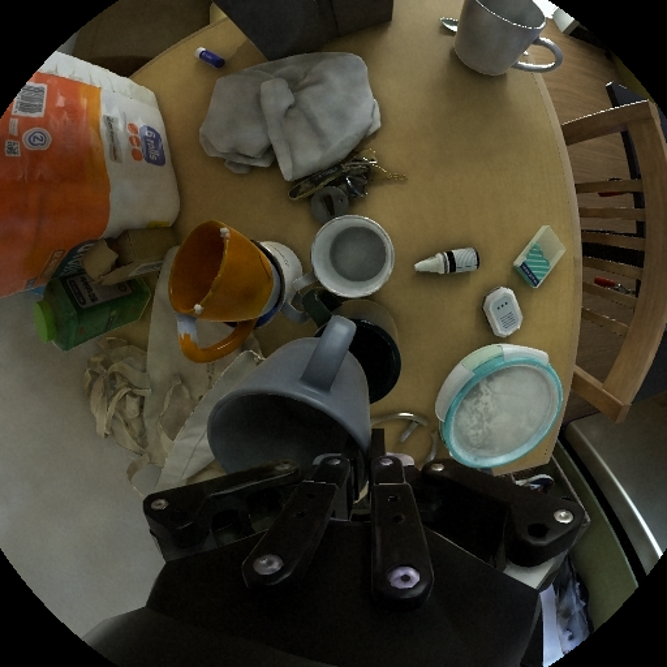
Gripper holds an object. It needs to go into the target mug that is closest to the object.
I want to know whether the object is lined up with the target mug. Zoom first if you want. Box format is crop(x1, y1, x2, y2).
crop(210, 220, 440, 450)
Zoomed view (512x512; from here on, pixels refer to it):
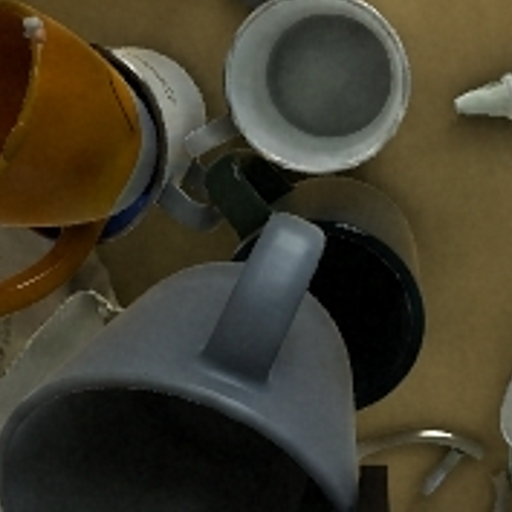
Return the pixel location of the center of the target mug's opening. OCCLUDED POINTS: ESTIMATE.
(316, 327)
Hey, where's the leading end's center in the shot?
(237, 364)
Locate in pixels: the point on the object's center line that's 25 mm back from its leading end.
(220, 404)
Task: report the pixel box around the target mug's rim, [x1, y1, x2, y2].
[222, 234, 413, 409]
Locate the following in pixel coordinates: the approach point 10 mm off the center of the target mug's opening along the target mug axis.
(313, 337)
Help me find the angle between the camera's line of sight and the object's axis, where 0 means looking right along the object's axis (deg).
32
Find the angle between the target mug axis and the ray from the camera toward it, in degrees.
26
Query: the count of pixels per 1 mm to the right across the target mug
2.3
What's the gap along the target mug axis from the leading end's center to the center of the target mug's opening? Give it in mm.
Can't tell exactly from this far: probably 56 to 83 mm. A closer look would help.
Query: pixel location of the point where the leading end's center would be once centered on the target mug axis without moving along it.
(297, 402)
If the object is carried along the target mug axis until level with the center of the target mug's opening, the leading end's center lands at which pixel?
(268, 295)
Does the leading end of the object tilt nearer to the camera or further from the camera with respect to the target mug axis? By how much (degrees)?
0°
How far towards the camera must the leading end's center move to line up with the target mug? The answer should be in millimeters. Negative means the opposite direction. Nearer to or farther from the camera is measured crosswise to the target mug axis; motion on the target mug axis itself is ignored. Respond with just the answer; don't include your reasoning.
-6.9
